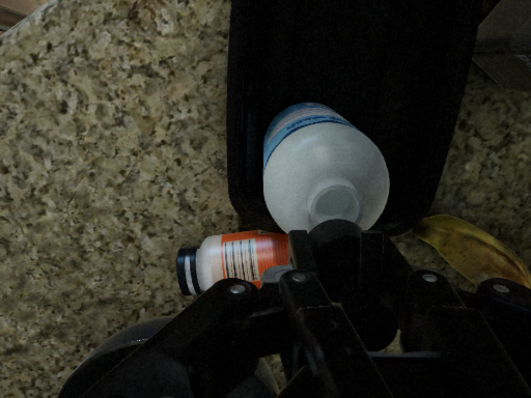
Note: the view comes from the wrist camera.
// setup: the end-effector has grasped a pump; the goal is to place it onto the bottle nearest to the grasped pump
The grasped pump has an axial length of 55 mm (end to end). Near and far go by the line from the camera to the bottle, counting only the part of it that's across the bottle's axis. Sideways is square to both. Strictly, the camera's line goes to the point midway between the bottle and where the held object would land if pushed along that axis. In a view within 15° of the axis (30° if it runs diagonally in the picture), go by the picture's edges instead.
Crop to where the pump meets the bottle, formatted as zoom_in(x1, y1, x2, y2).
zoom_in(190, 148, 440, 398)
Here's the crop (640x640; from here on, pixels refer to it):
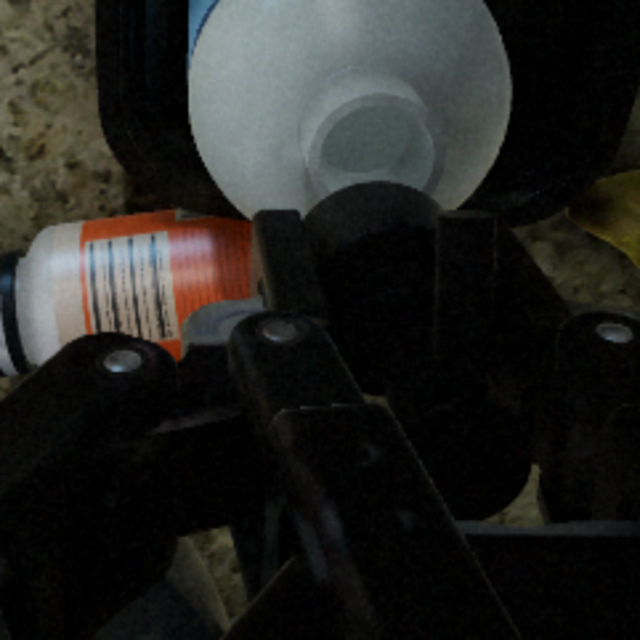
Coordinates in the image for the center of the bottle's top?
[377, 159]
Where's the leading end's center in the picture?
[374, 260]
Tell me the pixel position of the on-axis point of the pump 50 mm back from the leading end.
[451, 442]
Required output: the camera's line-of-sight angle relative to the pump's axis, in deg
26.8°
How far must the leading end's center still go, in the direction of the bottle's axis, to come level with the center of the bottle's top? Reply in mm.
19 mm
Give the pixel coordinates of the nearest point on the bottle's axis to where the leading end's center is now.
[397, 201]
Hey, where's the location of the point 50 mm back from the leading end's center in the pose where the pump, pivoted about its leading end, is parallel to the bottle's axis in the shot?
[446, 448]
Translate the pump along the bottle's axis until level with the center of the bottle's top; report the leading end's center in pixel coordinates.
[356, 213]
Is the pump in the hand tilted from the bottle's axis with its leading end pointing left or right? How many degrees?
left, 0.9°
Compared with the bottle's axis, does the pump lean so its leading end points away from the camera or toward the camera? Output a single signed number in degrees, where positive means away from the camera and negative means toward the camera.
0.5
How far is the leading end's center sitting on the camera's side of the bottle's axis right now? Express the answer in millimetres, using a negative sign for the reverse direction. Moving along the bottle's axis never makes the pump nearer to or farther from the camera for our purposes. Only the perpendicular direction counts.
-8
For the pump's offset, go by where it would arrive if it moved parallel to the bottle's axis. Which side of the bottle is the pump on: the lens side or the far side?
the far side
